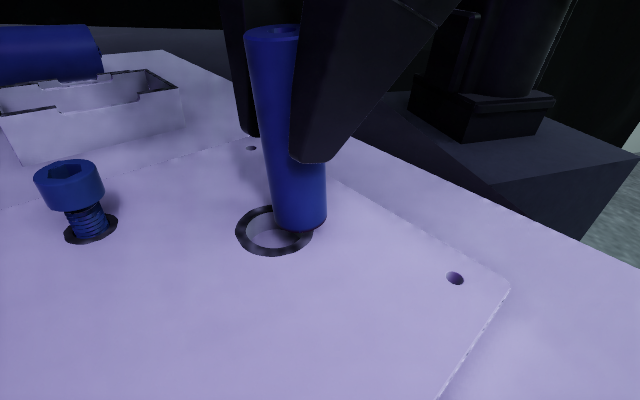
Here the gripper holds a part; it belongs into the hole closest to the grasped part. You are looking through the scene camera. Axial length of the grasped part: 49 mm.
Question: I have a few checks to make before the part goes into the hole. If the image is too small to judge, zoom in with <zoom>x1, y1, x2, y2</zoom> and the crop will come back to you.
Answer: <zoom>180, 10, 450, 280</zoom>
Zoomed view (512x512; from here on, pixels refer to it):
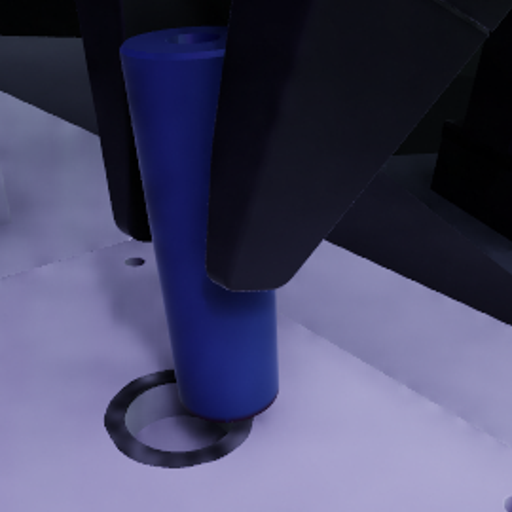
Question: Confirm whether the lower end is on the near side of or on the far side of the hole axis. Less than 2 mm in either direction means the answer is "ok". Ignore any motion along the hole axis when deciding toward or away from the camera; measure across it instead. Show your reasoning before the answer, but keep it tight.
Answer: Lower end at (229, 390), hole at (180, 412)
Gap along the axis ≈ 1.6 mm
Pushed straight in, it lands at (229, 398)
Its miss has a component of 14.2 px to the far side
Scale that way ≈ 4.2 px/mm
Offset = 14.2 / 4.2 = 3.4 mm
Final answer: Far side
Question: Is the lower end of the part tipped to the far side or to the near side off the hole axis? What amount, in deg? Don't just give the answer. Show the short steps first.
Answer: If it were straight, the part would be seen about 51° from end-on
It's seen about 50° from end-on
Its back end leans 51 - 50 = 1° to the near side, so its lower end points to the far side
Final answer: 1° to the far side
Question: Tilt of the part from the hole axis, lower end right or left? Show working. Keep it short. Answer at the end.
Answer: Lower end at (229, 390)
30 mm back along its center line: (210, 208)
If it were straight, that would be at (236, 205)
The difference has a component of 25.6 px left
At about 7.97 px/mm, that's 25.6 / 7.97 = 3.2 mm
Its back end leans asin(3.2 / 30) = 6° that way, so its lower end points right
Final answer: Right
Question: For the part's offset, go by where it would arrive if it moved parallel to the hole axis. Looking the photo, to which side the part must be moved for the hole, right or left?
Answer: Left
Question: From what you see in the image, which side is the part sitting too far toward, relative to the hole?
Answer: The right
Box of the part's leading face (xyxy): [179, 359, 279, 425]
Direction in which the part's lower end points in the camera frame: [0.04, 0.79, 0.61]
